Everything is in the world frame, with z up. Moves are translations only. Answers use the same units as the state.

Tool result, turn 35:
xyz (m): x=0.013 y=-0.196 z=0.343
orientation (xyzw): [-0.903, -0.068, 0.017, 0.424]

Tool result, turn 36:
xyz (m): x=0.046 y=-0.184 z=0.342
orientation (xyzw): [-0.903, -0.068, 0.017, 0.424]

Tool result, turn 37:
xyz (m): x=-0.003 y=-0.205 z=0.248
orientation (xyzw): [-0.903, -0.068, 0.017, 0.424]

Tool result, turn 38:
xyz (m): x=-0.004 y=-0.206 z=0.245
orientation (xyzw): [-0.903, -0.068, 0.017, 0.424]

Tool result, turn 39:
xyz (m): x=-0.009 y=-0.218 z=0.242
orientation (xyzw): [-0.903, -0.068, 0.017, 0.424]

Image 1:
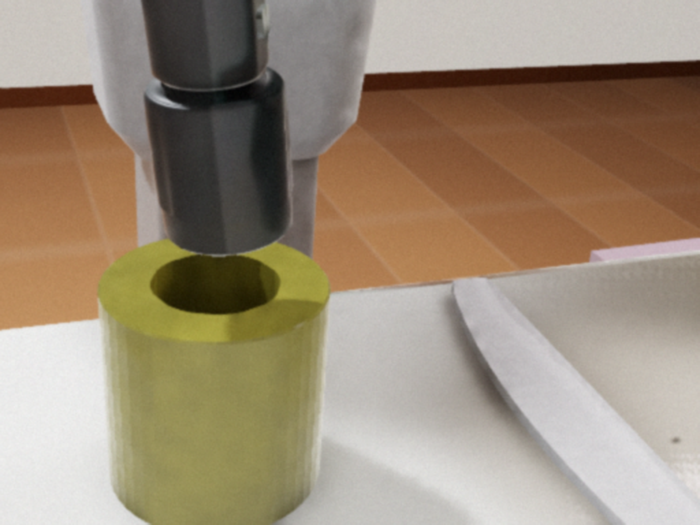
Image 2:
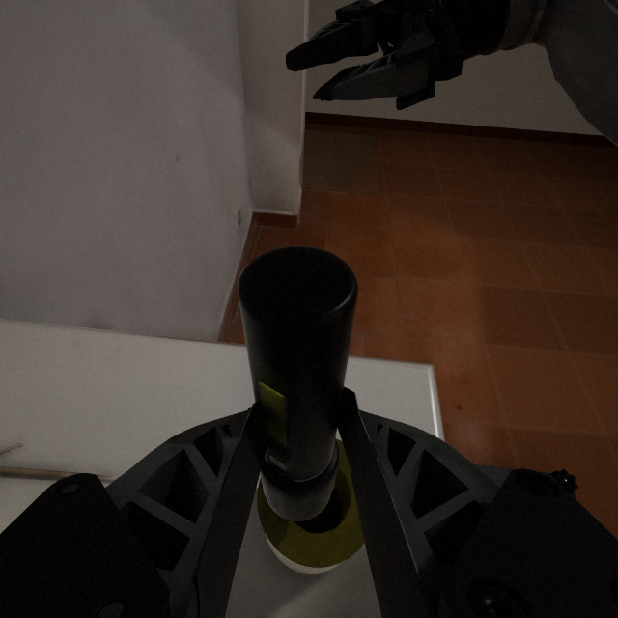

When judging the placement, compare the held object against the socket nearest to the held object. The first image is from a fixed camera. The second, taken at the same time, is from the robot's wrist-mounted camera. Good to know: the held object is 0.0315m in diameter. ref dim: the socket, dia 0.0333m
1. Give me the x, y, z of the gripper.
x=-0.009 y=-0.218 z=0.242
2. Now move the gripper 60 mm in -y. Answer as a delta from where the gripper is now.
x=0.000 y=-0.060 z=0.000
